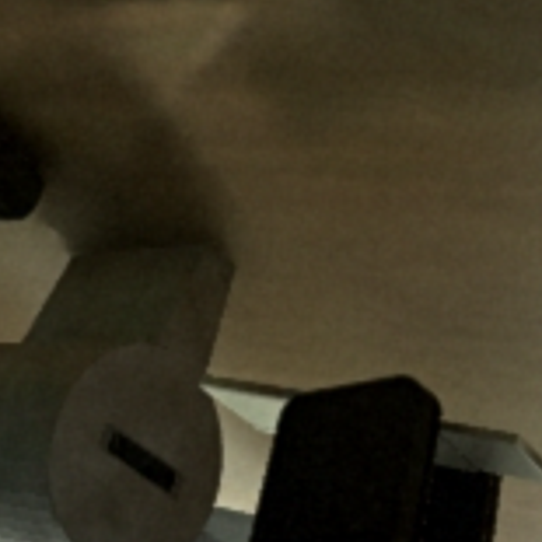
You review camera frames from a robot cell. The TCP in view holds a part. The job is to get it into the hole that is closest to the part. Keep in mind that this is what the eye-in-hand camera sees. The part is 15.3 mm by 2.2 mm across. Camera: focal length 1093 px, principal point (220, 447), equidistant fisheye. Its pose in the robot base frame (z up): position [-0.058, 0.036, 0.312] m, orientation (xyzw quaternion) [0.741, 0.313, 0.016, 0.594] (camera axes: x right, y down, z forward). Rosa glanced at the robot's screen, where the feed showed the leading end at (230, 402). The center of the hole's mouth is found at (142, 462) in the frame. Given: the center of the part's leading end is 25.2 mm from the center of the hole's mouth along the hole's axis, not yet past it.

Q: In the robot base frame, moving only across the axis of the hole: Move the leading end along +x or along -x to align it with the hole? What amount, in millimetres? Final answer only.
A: 10 mm +x
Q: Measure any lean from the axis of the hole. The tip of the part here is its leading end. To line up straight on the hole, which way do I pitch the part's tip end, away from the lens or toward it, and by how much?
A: Toward the lens, 6.1°
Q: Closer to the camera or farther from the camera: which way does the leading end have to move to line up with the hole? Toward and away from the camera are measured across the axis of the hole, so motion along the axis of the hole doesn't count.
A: farther
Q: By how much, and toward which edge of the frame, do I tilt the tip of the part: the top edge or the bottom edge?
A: 5.6° toward the bottom edge
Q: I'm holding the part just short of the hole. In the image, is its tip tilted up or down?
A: Up
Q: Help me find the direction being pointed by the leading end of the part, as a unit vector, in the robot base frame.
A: [-0.29, -0.95, -0.13]
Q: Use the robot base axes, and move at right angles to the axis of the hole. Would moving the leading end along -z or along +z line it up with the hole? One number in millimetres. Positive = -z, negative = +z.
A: -7
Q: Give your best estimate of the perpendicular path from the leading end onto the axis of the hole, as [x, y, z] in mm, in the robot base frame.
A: [9.7, -3.6, 7.2]
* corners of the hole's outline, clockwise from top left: (114, 428), (177, 472), (169, 493), (105, 451)
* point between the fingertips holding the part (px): (396, 428)
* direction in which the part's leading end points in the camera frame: [-0.65, -0.16, 0.75]
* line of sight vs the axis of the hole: 43.5°
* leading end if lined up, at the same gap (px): (252, 473)
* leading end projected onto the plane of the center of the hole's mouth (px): (120, 397)
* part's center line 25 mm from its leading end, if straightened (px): (365, 409)
